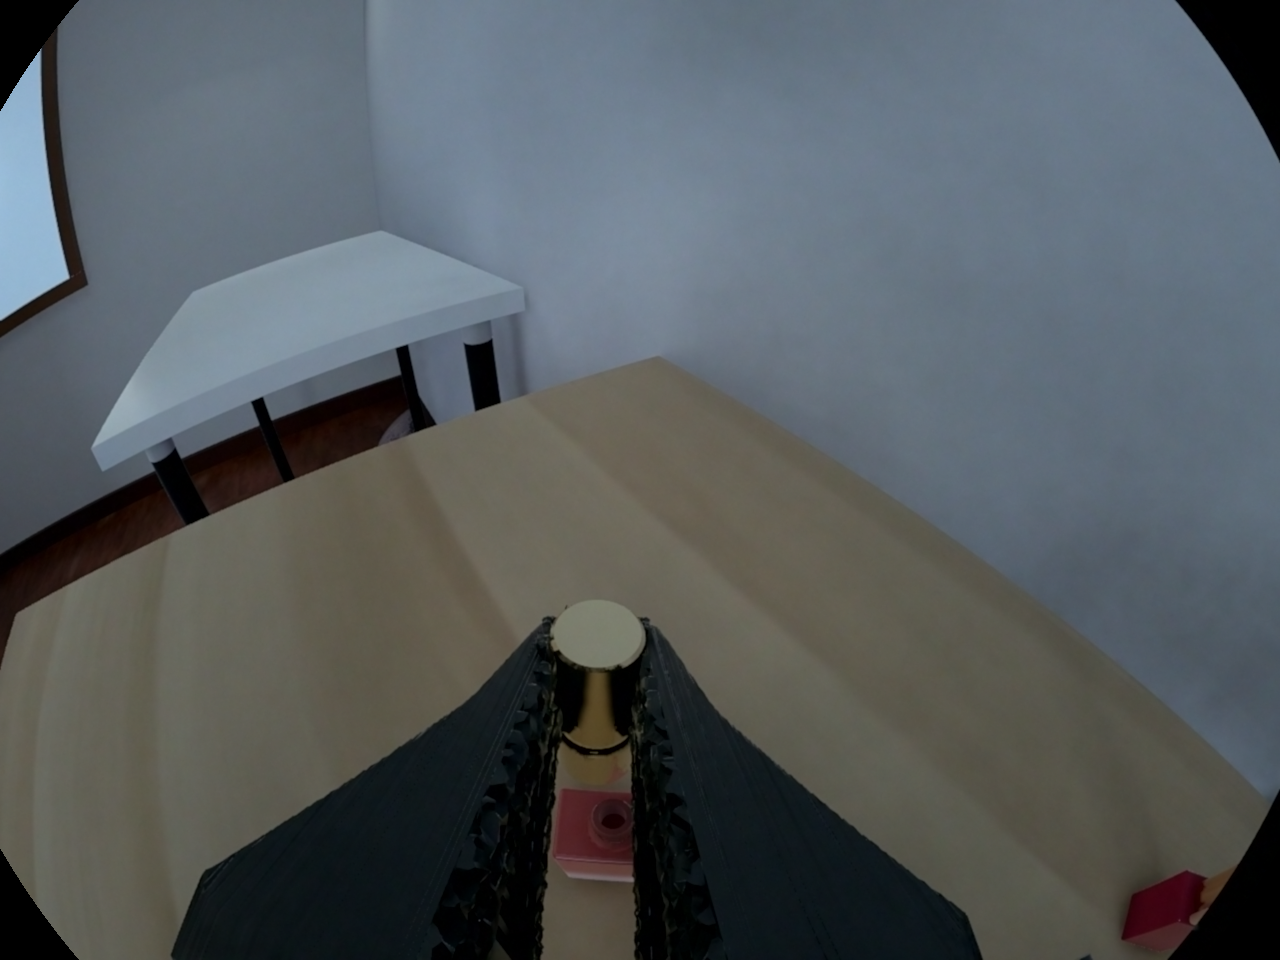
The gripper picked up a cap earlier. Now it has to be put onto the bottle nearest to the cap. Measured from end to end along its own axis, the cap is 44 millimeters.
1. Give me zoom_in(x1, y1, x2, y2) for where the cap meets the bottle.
zoom_in(480, 670, 730, 920)
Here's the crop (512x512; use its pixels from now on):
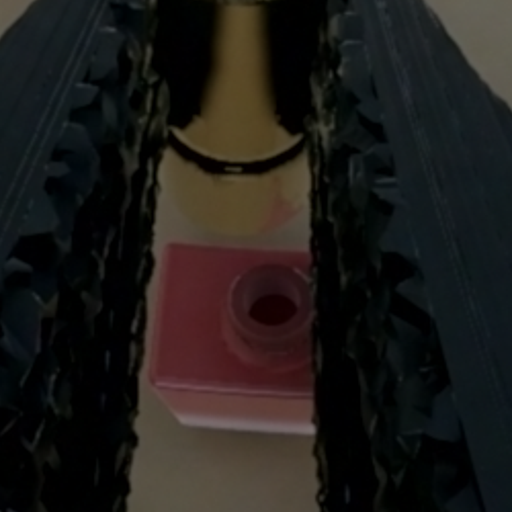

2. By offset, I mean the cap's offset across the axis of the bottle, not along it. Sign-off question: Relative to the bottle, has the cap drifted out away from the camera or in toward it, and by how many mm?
Out away from the camera, 10.9 mm

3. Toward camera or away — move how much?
10.9 mm toward the camera.

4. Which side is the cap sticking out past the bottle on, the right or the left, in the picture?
left

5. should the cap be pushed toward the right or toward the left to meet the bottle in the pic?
toward the right

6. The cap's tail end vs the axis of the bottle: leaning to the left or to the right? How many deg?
4 deg right

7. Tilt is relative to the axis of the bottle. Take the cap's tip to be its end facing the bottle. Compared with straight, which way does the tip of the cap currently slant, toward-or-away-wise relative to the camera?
Toward the camera

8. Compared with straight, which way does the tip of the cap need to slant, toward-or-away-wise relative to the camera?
Away from the camera

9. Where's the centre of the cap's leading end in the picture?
(238, 165)

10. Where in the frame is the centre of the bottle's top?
(271, 300)

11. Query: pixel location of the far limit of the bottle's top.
(265, 262)

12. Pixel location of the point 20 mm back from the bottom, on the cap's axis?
(239, 76)

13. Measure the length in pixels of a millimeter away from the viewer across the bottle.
7.5

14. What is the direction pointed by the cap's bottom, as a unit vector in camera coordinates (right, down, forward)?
[-0.07, 0.83, 0.55]

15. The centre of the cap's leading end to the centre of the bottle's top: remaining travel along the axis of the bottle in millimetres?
Unclear when looking along the axis: about 12 to 26 mm. A side view would help.

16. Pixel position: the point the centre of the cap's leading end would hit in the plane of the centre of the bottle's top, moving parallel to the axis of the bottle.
(248, 222)

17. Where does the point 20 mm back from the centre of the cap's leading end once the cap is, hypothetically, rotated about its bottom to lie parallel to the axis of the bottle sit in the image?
(226, 87)
